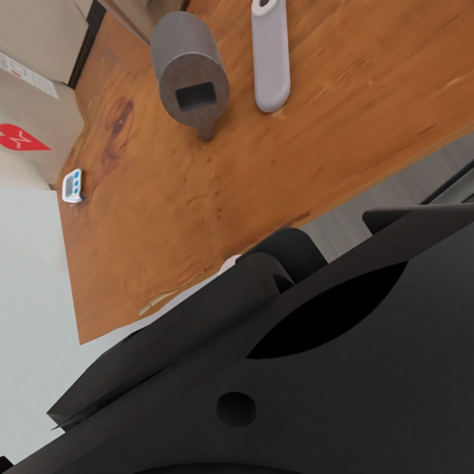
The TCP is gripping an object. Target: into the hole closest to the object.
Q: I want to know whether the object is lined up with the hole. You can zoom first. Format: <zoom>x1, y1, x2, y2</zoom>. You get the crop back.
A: <zoom>20, 0, 310, 290</zoom>
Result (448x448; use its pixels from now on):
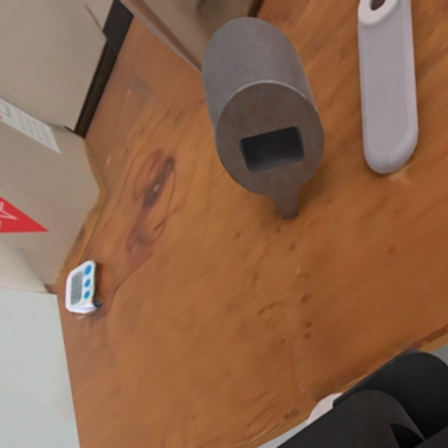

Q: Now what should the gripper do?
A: Swing the object's tail end 15° left and 15° away from the camera, pivoting on its leading end. Twist it 27° counterclockwise, as seen from its tail end. Shift the object 7.7 mm right. Then push it straight in.

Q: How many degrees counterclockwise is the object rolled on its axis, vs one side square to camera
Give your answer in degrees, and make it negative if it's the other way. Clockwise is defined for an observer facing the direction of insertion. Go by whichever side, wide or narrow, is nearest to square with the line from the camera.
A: -27
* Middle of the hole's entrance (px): (273, 150)
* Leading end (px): (325, 400)
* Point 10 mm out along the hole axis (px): (276, 164)
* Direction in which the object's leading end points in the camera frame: [-0.49, -0.78, 0.38]
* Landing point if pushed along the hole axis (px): (261, 153)
